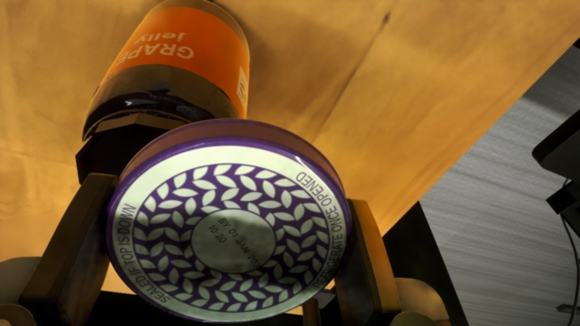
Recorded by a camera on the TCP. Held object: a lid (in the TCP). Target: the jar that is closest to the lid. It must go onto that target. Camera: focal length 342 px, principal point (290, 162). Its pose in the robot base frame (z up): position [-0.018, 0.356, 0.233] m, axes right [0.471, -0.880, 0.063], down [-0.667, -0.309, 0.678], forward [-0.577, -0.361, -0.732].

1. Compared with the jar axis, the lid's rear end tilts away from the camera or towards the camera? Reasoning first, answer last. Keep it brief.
If it were straight, the lid would be seen about 53° from end-on
It's seen about 40° from end-on
Its rear end leans 53 - 40 = 13° towards the camera, so its leading end points away from the camera
Answer: towards
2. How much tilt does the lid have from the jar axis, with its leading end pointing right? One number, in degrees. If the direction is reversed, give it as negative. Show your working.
Leading end at (234, 223)
10 mm back along its center line: (233, 247)
If it were straight, that would be at (232, 252)
The difference has a component of 1.0 px left
At about 3.67 px/mm, that's 1.0 / 3.67 = 0.3 mm
Its rear end leans asin(0.3 / 10) = 2° that way, so its leading end points right
Answer: 2
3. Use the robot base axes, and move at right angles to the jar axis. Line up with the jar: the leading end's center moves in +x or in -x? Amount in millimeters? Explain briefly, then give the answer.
Move right ≈ -29.2 mm, along [0.16, -0.99, 0.00]
Move away from the camera ≈ 33.1 mm, along [-0.99, -0.16, 0.00]
x: -29.2 × 0.16 + 33.1 × -0.99 = -37.4 mm
Answer: -x, 37.4 mm
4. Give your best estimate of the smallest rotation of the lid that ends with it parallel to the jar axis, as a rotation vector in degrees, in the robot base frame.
[4, -12, 0]
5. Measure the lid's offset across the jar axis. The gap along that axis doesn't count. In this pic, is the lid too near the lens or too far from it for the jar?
Too near
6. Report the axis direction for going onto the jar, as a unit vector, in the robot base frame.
[0.00, 0.00, -1.00]
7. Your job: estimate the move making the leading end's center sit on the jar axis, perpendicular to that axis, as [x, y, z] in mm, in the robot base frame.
[-37.4, 23.4, 0.0]
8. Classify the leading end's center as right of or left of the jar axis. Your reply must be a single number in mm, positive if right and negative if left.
29.2
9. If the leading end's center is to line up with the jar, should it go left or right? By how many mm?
left, 29.2 mm
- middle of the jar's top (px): (154, 181)
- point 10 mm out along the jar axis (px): (148, 199)
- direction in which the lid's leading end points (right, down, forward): [-0.11, -0.50, 0.86]
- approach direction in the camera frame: [-0.06, -0.68, 0.73]
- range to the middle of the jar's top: 15.5 cm
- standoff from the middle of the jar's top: 40.6 mm
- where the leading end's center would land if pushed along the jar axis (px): (240, 137)
